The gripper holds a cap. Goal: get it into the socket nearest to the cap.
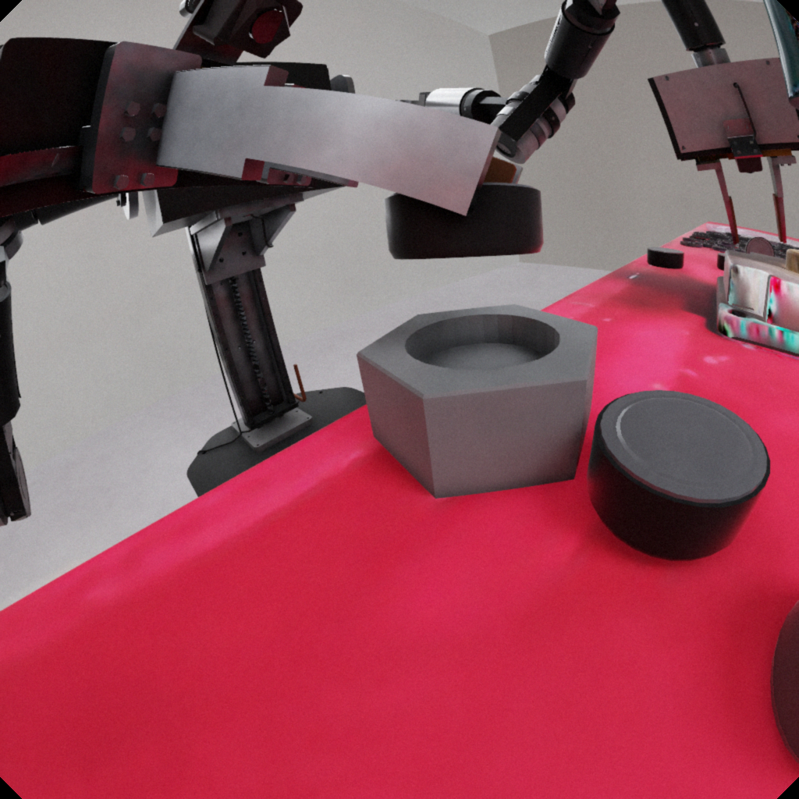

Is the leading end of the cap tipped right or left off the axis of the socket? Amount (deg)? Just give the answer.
1.9 degrees left

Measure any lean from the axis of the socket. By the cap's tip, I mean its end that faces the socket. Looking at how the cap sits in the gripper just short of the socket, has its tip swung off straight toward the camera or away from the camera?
Its tip has swung 4.0° toward the camera.

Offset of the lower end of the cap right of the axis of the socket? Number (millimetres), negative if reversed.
-1.9

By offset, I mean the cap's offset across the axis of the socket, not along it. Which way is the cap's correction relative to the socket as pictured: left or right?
Right

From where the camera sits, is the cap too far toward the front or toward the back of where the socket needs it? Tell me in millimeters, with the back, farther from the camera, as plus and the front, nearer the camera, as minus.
+5.3 mm

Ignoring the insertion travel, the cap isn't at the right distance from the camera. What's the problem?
It's too far from the camera.

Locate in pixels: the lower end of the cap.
(466, 252)

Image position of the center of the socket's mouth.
(482, 336)

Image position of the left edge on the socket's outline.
(405, 341)

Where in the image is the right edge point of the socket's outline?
(558, 333)

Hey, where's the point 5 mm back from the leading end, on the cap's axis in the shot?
(465, 231)

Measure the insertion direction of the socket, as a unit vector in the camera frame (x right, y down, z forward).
[0.14, 0.87, 0.47]

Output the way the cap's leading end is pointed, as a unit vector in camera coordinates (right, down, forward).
[0.10, 0.91, 0.41]

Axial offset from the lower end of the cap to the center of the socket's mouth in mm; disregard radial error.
18.6 mm
